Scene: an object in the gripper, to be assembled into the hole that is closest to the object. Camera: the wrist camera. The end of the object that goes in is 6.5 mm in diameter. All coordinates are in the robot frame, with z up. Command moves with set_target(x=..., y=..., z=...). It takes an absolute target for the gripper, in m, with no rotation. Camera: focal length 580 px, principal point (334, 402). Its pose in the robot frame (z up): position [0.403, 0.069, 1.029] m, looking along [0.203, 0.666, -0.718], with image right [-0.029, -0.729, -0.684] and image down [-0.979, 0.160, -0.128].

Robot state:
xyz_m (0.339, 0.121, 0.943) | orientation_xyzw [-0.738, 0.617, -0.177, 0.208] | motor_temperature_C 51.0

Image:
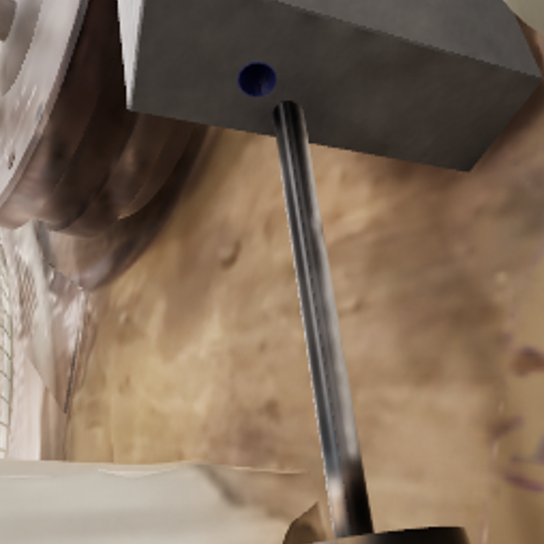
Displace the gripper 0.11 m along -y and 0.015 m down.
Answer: set_target(x=0.339, y=0.011, z=0.928)
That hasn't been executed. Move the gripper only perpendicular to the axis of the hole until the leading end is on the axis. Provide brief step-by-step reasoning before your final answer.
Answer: Now at (0.339, 0.121, 0.943)
Move by (0.000, 0.001, 0.006)
x: 0.339 + 0.000 = 0.339
y: 0.121 + 0.001 = 0.122
z: 0.943 + 0.006 = 0.949
Answer: set_target(x=0.339, y=0.122, z=0.949)
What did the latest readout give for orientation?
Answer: [-0.738, 0.617, -0.177, 0.208]
